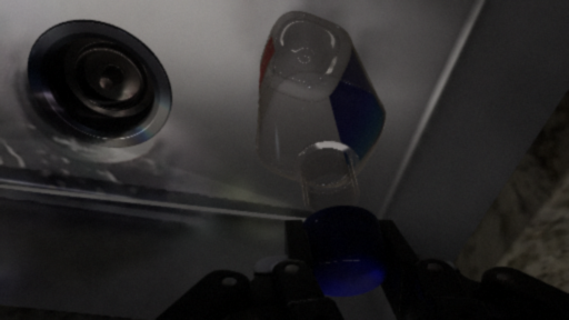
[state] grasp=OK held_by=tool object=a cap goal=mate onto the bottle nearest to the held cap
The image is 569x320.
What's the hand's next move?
Tilt the cap's rear end 2.5° right and 10.5° to the near side, pivoting on its leading end. Shift the cap 2 mm to the far side. Then guide it straight on.
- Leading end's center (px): (339, 229)
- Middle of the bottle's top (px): (331, 196)
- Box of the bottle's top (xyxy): [302, 173, 359, 217]
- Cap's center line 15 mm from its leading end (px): (344, 263)
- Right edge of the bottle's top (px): (359, 191)
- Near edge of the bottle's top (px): (326, 174)
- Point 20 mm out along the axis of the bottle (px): (337, 228)
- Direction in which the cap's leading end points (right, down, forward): [-0.02, -0.72, 0.70]
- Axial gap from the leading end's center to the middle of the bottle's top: 23 mm
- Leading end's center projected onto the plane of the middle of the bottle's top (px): (332, 192)
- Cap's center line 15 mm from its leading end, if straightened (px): (345, 258)
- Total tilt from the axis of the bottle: 10.8°
